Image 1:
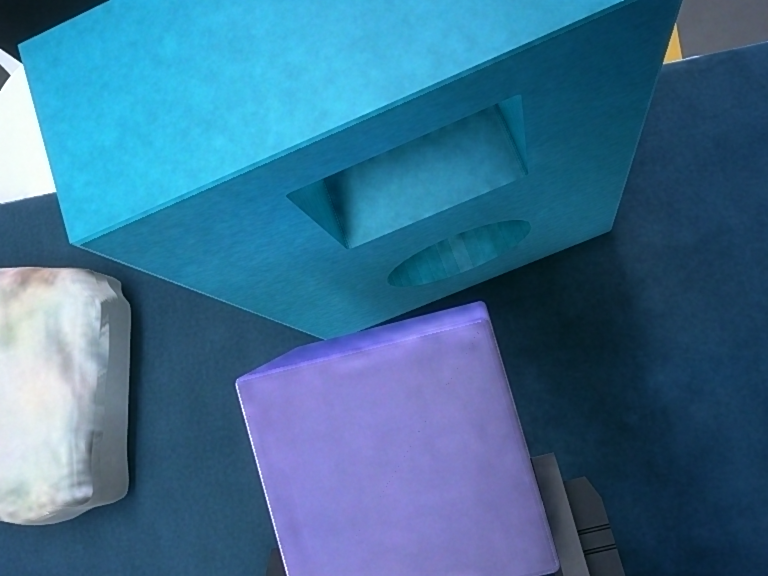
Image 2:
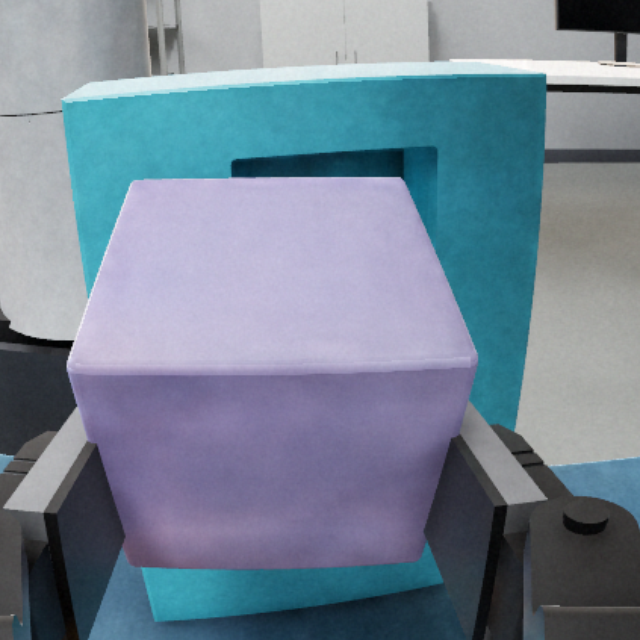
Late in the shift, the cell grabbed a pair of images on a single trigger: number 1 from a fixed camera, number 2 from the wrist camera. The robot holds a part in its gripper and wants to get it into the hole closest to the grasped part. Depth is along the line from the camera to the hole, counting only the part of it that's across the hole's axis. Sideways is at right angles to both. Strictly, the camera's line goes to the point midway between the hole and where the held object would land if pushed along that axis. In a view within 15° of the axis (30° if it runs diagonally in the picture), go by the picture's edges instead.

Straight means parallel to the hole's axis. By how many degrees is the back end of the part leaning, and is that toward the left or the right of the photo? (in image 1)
5.3°, toward the left.
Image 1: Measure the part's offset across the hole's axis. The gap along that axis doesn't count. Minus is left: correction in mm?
22.0 mm
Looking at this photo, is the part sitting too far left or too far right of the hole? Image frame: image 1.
It's sitting too far left.
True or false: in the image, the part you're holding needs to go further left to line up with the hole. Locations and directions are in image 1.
False
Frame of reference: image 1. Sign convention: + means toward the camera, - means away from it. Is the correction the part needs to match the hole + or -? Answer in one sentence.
The correction is -.
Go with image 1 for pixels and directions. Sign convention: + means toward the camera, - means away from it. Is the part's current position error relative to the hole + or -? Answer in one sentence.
The error is +.
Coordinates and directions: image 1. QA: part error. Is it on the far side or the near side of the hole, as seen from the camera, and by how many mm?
Near side, 2.9 mm
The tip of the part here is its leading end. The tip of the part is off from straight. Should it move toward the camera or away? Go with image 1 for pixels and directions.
away
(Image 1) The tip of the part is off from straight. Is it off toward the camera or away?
toward
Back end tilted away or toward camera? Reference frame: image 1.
away
